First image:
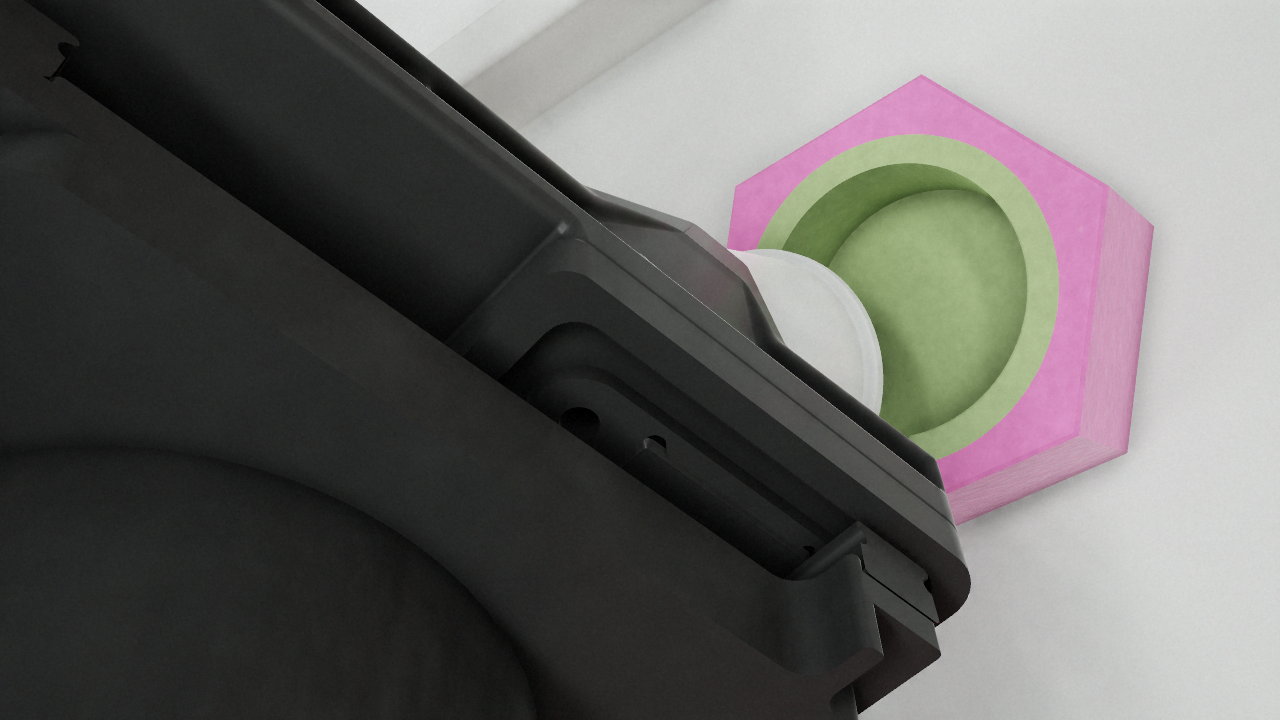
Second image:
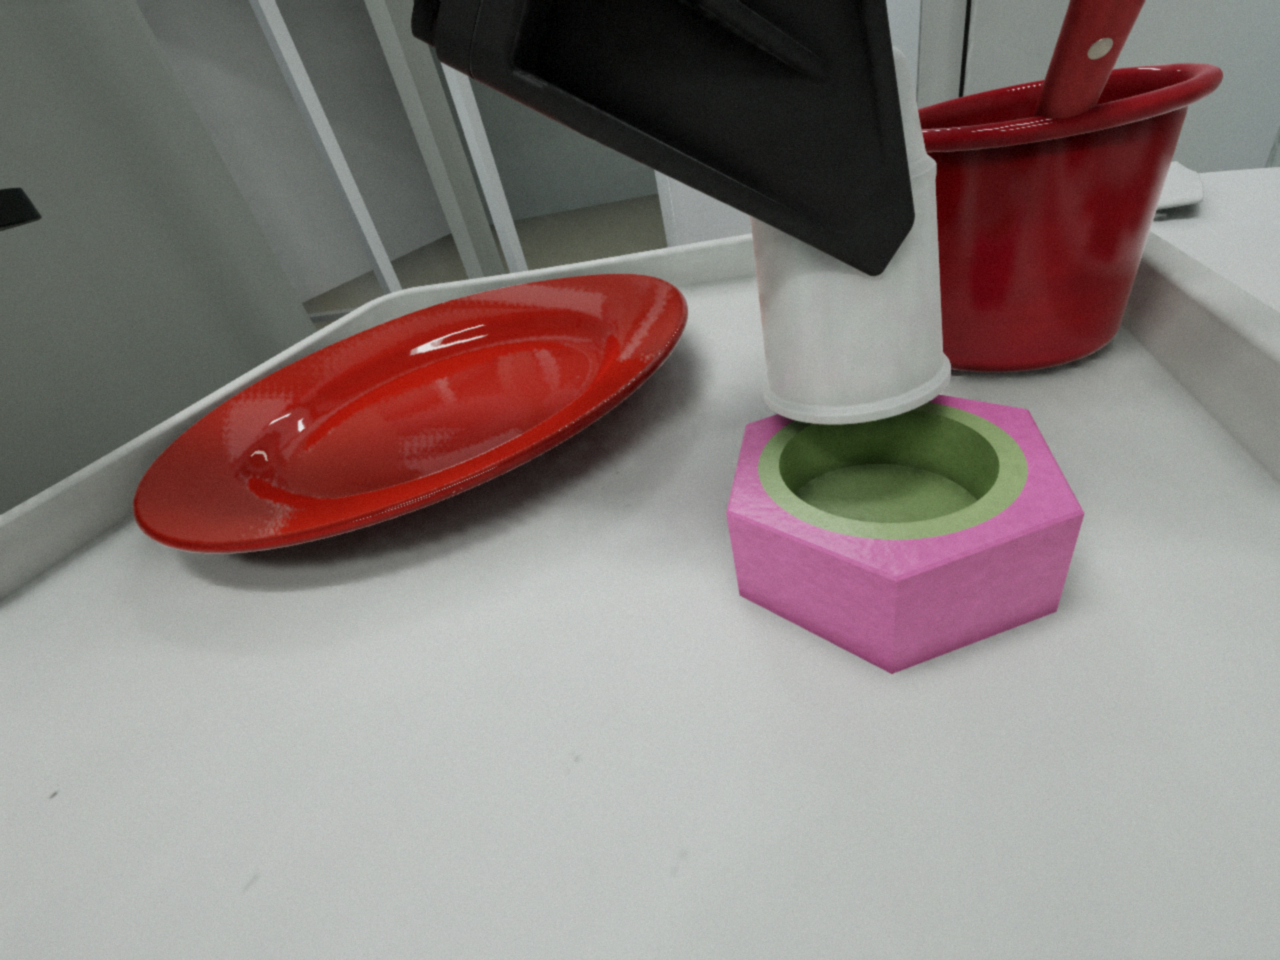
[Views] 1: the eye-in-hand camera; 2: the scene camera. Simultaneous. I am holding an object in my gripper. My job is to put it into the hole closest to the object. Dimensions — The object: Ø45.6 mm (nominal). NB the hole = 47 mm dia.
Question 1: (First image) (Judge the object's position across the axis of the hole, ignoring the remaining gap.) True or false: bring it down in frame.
False
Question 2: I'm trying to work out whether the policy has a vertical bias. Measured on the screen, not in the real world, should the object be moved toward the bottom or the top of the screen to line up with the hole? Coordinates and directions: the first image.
Top
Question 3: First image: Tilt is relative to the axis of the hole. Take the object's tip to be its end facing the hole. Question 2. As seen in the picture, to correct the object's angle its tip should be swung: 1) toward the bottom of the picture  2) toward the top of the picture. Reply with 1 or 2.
1
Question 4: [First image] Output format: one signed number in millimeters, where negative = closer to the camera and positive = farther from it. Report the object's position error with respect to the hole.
13.1
